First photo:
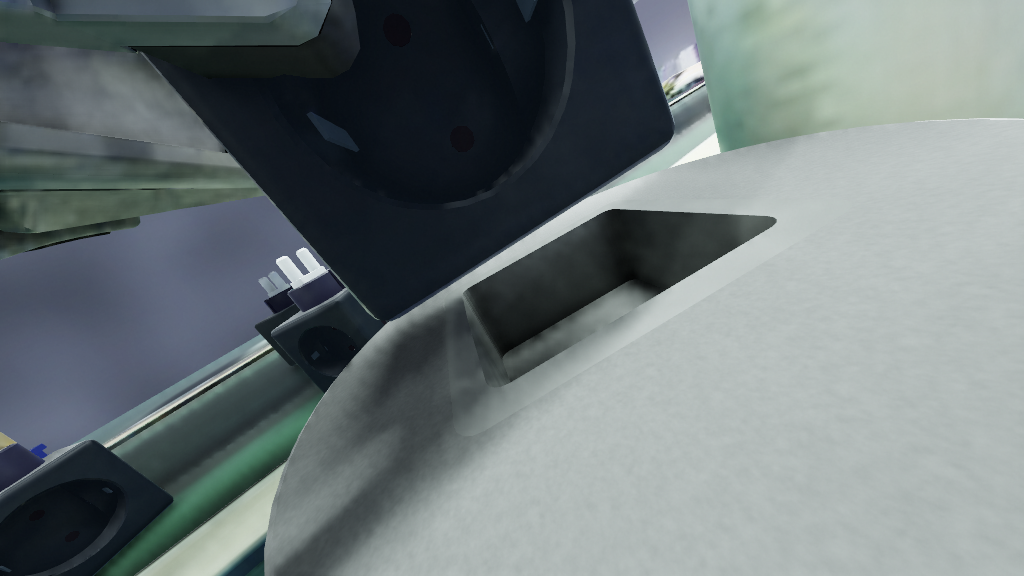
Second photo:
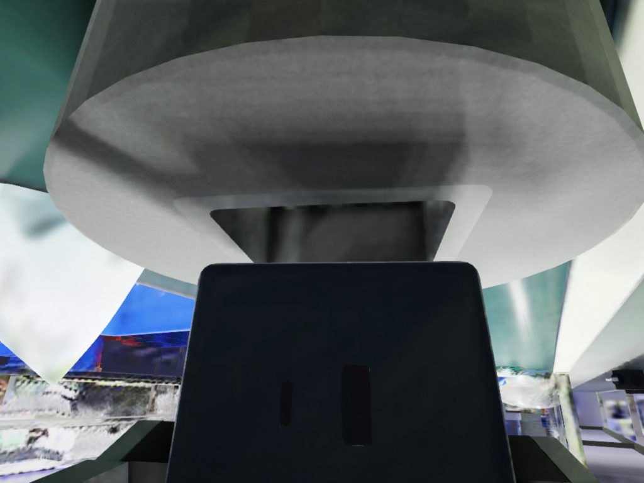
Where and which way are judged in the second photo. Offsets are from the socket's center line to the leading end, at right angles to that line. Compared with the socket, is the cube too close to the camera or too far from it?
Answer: Too close

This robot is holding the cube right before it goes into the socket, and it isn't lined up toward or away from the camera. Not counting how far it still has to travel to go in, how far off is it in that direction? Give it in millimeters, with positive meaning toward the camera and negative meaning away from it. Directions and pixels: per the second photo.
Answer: +9.6 mm

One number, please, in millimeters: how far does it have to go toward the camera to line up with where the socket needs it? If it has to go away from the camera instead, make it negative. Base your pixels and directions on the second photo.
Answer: -9.6 mm

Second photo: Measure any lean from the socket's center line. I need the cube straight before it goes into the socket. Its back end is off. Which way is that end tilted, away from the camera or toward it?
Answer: Toward the camera.
